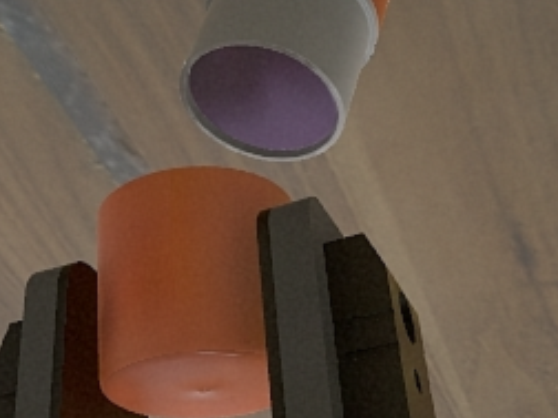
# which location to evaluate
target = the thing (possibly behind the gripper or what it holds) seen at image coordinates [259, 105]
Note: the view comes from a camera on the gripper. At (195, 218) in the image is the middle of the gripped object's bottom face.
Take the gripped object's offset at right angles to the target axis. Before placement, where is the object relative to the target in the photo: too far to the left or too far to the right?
It's too far to the left.

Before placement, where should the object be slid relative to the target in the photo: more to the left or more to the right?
It should be slid more to the right.

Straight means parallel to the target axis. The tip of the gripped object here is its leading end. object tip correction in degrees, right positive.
21

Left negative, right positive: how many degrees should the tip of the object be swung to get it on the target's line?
21°

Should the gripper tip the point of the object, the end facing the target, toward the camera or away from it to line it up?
Away from it

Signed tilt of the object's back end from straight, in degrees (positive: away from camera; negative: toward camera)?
+2°

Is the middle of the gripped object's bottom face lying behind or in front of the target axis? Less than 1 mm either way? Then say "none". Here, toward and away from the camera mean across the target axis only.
Behind

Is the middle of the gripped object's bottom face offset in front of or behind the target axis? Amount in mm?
Behind, 4 mm
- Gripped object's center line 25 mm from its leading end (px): (203, 391)
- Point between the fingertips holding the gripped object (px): (197, 310)
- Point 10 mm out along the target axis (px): (240, 157)
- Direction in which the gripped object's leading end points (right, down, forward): [-0.03, -0.89, 0.46]
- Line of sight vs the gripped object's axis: 61°
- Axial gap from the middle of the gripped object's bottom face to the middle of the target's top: 20 mm
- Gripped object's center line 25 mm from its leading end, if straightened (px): (134, 375)
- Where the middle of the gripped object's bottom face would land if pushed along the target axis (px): (235, 114)
